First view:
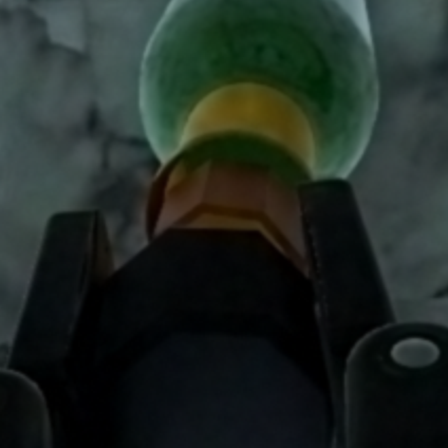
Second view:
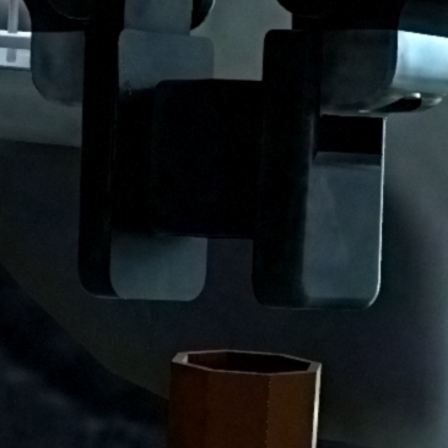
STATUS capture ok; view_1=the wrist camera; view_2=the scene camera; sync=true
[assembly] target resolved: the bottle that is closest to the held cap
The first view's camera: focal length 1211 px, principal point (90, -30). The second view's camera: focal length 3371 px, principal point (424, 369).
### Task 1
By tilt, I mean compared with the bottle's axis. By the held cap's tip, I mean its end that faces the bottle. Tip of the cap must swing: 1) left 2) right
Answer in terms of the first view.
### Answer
2
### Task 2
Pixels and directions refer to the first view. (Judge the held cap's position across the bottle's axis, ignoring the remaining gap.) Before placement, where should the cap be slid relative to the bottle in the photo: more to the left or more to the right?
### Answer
It should be slid more to the right.
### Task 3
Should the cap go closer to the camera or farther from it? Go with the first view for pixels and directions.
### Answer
Farther
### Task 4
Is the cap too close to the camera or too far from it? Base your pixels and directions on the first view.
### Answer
Too close
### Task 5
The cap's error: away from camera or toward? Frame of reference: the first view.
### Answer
Toward the camera.
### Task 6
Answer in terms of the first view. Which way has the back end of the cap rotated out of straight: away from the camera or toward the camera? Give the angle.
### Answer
Away from the camera, 3°
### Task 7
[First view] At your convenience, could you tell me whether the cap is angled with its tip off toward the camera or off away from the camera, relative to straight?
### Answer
Toward
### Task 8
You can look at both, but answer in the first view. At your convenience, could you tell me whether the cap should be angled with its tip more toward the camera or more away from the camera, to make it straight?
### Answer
Away
